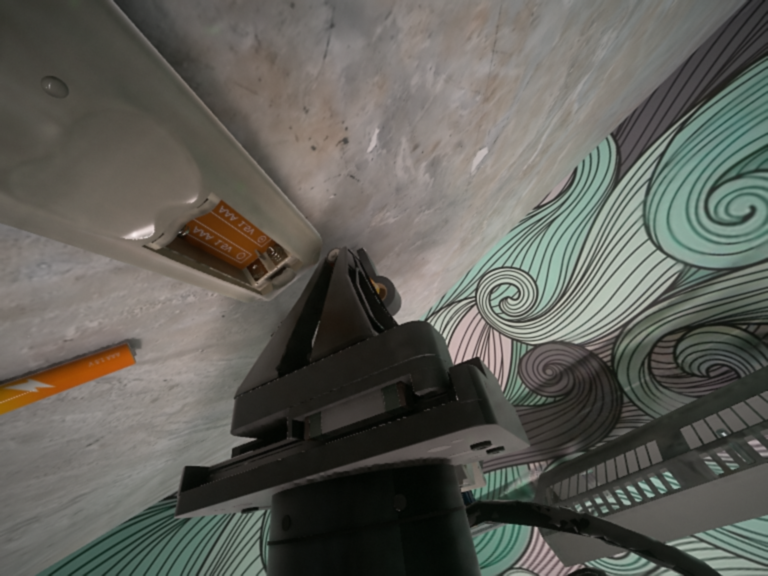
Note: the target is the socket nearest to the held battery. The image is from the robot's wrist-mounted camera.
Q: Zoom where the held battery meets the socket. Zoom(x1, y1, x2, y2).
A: zoom(320, 250, 420, 350)
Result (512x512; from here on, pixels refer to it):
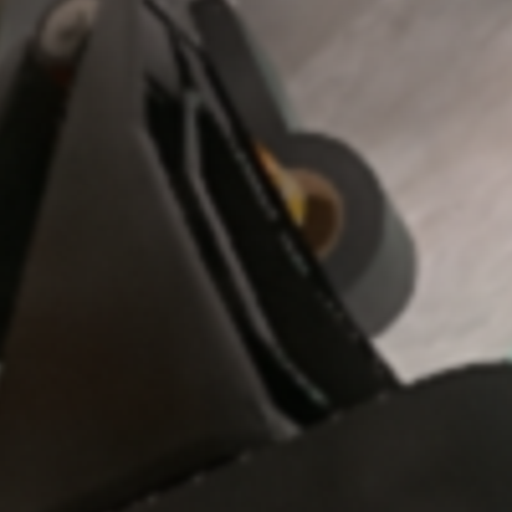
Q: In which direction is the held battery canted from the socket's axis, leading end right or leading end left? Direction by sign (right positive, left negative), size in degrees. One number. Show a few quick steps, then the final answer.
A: Leading end at (269, 217)
30 mm back along its center line: (140, 92)
If it were straight, that would be at (206, 150)
The difference has a component of 73.0 px left
At about 9.12 px/mm, that's 73.0 / 9.12 = 8.0 mm
Its tail end leans asin(8.0 / 30) = 15° that way, so its leading end points right
=> 15
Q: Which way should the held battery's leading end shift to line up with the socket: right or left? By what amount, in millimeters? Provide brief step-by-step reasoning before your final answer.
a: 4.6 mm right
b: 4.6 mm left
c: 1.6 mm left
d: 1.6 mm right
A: Leading end at (269, 217), socket at (293, 218)
Gap along the axis ≈ 7.0 mm
Pushed straight in, it lands at (281, 229)
Its miss has a component of 12.0 px left
Scale that way ≈ 7.69 px/mm
Offset = 12.0 / 7.69 = 1.6 mm
=> d
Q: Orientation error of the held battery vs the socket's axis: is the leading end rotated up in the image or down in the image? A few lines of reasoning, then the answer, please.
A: Leading end at (269, 217)
30 mm back along its center line: (140, 92)
If it were straight, that would be at (206, 150)
The difference has a component of 68.7 px up in the image
At about 9.03 px/mm, that's 68.7 / 9.03 = 7.6 mm
Its tail end leans asin(7.6 / 30) = 15° that way, so its leading end points down in the image
=> down
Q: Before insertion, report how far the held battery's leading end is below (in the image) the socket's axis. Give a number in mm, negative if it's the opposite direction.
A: 1.4
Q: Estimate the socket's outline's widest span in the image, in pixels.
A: 89 px
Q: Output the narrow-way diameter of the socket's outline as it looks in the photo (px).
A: 84 px
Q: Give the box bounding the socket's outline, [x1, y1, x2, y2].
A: [250, 175, 336, 261]
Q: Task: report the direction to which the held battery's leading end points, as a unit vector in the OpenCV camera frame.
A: [0.43, 0.46, 0.78]
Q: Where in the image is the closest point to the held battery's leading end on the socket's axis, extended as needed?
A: (281, 205)
